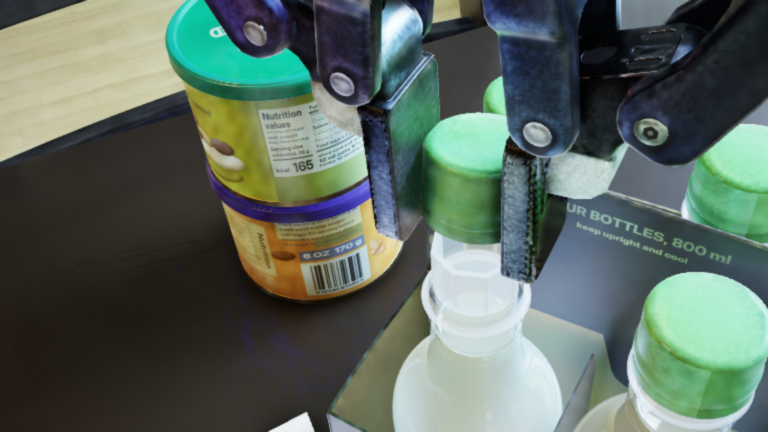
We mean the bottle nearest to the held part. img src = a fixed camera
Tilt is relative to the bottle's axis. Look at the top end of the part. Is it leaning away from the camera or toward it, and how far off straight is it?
Away from the camera, 8 degrees

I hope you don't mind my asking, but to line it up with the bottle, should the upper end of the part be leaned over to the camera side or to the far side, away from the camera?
Camera side

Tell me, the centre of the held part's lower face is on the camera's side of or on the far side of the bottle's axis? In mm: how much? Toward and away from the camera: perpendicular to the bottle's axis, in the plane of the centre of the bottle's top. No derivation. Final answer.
far side, 3.1 mm

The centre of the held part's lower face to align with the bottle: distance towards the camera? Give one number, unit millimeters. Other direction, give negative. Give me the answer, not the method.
3.1

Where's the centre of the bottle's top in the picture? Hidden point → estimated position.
(475, 243)

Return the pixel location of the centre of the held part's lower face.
(477, 207)

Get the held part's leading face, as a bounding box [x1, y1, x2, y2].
[419, 174, 536, 245]

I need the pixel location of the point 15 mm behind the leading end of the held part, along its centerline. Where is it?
(481, 151)

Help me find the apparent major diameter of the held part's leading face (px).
117 px

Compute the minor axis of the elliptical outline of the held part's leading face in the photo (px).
71 px

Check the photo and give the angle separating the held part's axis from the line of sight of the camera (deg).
52°

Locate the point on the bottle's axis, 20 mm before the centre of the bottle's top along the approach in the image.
(474, 180)

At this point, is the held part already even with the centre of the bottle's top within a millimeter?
no

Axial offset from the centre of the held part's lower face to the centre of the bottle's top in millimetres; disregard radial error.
8.6 mm

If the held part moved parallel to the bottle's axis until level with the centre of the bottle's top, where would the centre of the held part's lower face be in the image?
(477, 233)

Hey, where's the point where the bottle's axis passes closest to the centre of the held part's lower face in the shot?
(475, 217)

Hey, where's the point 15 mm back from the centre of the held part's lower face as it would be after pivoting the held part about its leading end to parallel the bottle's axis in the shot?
(477, 157)
